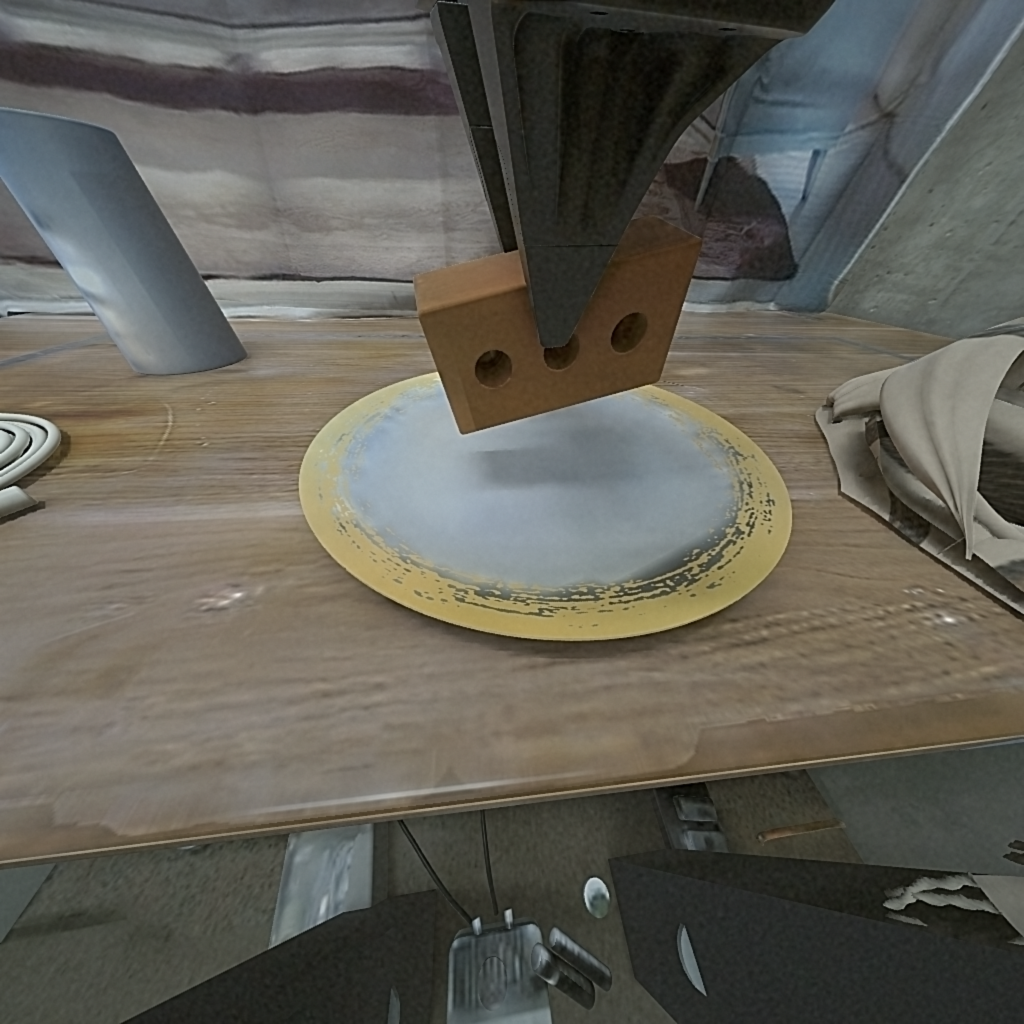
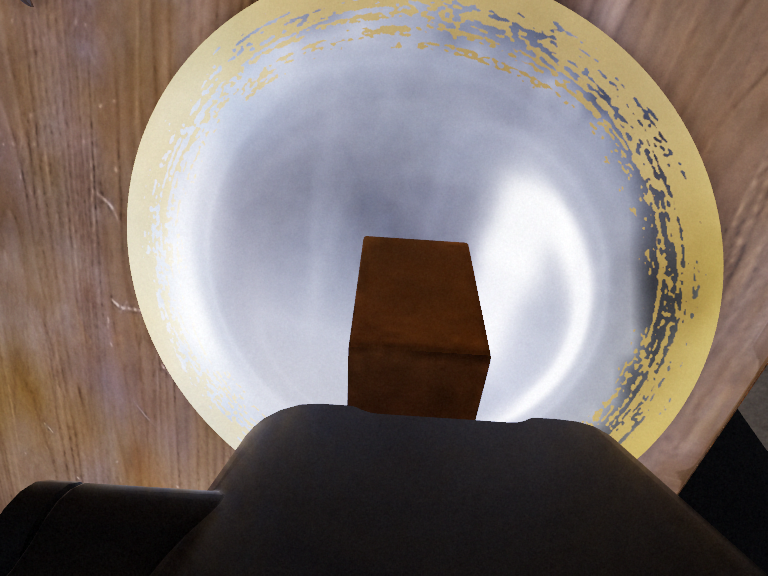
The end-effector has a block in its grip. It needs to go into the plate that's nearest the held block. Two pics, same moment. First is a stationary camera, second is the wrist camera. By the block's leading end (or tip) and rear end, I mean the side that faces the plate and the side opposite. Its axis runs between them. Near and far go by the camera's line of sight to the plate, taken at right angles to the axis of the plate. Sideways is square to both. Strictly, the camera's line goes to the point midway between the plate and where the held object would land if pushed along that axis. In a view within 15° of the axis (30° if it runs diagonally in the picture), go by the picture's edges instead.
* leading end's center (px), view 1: [550, 389]
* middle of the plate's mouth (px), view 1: [539, 430]
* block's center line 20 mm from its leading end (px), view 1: [549, 350]
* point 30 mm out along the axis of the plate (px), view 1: [544, 379]
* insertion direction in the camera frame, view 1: [-0.03, 0.74, 0.68]
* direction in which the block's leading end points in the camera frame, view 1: [0.13, 0.54, 0.83]
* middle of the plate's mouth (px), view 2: [386, 308]
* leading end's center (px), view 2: [403, 349]
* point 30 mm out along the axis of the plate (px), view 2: [369, 341]
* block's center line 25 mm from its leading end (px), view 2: [403, 400]
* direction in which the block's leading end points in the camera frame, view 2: [0.04, -0.59, 0.81]
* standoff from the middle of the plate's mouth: 30 mm
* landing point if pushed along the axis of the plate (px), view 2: [416, 316]
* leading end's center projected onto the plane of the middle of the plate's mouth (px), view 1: [544, 441]
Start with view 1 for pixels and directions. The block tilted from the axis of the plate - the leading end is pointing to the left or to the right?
right
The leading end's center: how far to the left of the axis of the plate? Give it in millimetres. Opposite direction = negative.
-4
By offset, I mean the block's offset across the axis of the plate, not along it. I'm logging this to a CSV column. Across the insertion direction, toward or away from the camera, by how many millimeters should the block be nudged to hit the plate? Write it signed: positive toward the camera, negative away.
-13
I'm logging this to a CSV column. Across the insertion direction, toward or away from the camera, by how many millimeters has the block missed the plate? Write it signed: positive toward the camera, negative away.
13
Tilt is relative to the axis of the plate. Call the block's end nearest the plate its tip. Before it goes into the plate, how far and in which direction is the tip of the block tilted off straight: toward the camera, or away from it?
15° away from the camera
